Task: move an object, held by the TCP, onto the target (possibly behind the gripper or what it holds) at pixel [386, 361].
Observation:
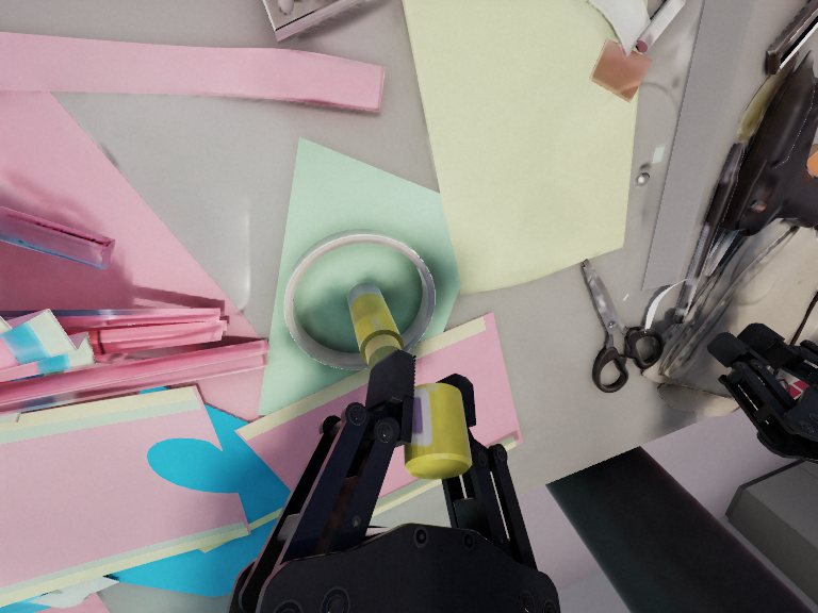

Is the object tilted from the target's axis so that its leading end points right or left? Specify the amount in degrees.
Right, 17 deg
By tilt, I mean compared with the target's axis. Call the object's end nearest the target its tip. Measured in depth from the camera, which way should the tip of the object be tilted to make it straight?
Away from the camera
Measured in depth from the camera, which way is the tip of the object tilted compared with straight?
Toward the camera
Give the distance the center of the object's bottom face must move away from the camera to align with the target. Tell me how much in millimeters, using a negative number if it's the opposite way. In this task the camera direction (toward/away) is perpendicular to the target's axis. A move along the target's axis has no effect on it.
4.5
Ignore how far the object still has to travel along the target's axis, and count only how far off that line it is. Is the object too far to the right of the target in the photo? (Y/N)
Y
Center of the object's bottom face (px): (432, 398)
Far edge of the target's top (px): (392, 374)
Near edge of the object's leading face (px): (424, 383)
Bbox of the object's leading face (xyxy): [402, 382, 461, 411]
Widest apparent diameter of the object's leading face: 59 px
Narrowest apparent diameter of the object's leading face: 29 px
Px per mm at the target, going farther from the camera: 1.8
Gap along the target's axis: 35.0 mm
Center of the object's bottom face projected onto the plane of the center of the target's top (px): (406, 343)
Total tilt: 23 deg
